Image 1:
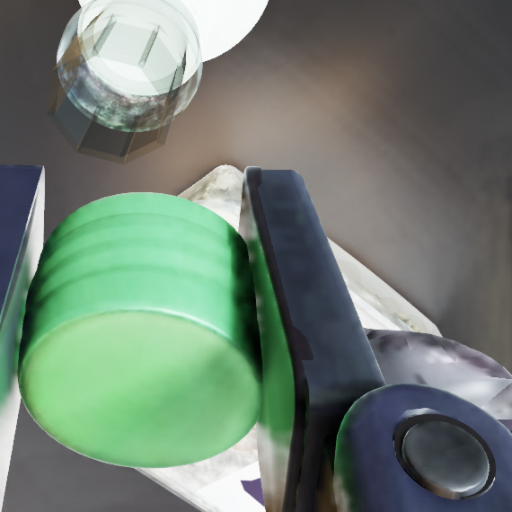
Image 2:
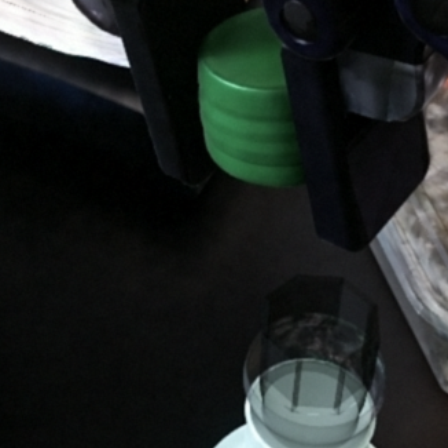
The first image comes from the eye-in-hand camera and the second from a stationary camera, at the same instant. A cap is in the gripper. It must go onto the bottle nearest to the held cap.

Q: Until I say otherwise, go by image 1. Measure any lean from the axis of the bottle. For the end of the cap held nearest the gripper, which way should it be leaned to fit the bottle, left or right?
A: left

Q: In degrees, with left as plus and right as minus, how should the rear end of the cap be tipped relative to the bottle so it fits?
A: +7°

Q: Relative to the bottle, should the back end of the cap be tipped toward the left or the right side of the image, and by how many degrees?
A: Toward the left side, 7 degrees

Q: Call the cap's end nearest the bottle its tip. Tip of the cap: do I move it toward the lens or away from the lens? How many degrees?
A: Toward the lens, 2°

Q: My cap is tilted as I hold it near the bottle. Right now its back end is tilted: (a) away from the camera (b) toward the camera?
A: b

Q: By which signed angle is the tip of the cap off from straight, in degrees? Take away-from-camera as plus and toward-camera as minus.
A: +2°

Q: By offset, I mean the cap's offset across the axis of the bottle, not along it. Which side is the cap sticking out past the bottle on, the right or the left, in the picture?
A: right

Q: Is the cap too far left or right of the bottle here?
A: right

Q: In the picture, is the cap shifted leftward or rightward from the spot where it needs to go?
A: It's shifted rightward.
